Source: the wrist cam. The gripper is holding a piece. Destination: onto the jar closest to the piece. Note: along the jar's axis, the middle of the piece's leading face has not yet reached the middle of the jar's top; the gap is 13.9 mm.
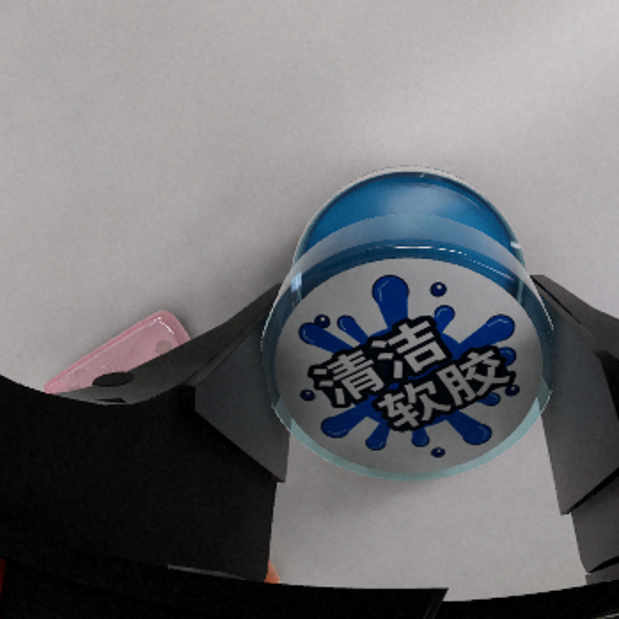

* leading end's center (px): (408, 342)
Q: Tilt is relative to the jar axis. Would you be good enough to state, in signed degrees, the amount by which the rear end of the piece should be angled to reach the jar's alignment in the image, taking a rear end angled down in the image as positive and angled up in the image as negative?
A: -14°
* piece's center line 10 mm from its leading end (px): (409, 365)
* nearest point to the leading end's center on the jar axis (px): (409, 303)
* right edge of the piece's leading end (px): (543, 337)
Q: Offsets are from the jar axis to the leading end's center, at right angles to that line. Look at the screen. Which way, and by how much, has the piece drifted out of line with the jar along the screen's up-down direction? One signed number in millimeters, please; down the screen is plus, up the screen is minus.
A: +9.8 mm
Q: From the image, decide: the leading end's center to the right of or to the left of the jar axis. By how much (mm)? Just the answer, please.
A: left, 0.4 mm
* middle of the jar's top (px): (409, 291)
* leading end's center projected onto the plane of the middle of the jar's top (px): (408, 326)
